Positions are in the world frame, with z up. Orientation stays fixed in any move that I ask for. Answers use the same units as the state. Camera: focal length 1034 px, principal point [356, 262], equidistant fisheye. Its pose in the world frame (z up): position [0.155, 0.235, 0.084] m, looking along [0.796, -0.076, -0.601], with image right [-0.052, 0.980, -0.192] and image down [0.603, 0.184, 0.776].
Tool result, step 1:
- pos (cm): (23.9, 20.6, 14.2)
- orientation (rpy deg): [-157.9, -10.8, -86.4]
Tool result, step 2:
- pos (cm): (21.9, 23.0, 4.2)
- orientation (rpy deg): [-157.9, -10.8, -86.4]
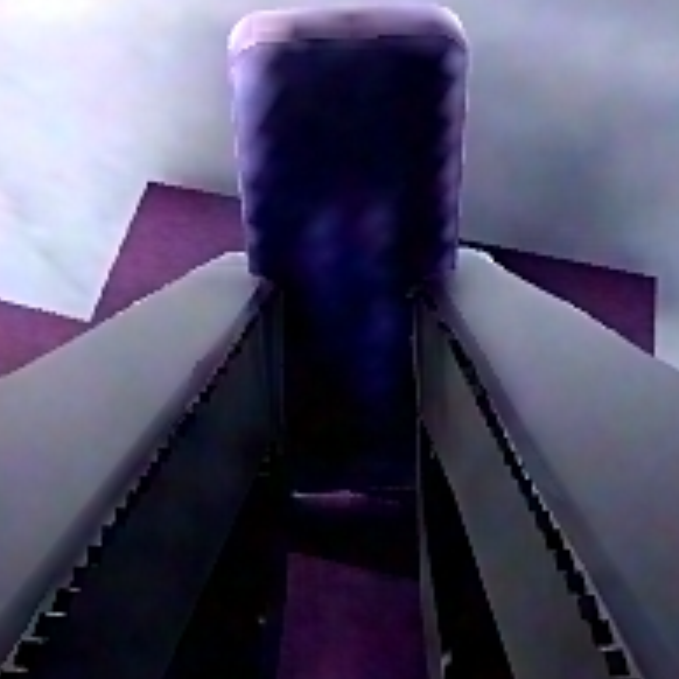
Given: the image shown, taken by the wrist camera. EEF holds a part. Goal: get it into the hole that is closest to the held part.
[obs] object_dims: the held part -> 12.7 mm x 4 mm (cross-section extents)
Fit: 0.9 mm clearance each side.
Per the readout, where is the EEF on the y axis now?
23.0 cm
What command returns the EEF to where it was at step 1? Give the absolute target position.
(23.9, 20.6, 14.2)
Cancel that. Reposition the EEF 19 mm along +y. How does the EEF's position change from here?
(0.0, 1.9, 0.0)
